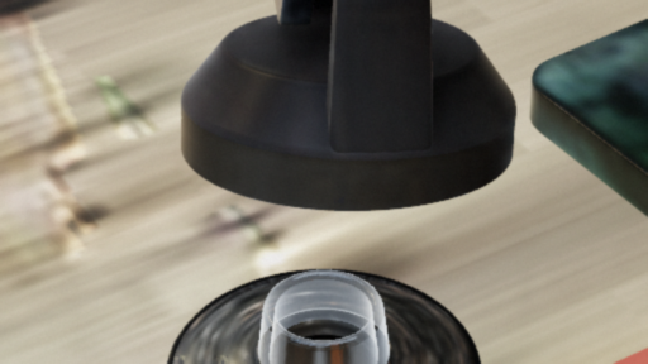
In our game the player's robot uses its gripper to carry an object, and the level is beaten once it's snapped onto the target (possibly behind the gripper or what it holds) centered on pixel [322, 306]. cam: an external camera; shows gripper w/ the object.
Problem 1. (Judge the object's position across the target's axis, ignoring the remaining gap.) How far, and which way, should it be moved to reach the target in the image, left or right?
6 mm left
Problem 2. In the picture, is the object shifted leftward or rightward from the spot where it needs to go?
It's shifted rightward.
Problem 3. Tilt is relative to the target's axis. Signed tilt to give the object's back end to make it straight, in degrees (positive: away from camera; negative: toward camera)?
-14.8°
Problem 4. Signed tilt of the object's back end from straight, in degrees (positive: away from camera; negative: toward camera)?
+14.8°
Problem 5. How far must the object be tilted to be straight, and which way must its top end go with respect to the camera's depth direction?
14.8 degrees, top end toward the camera
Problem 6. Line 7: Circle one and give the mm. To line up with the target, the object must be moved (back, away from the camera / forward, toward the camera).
Forward, toward the camera, 18 mm
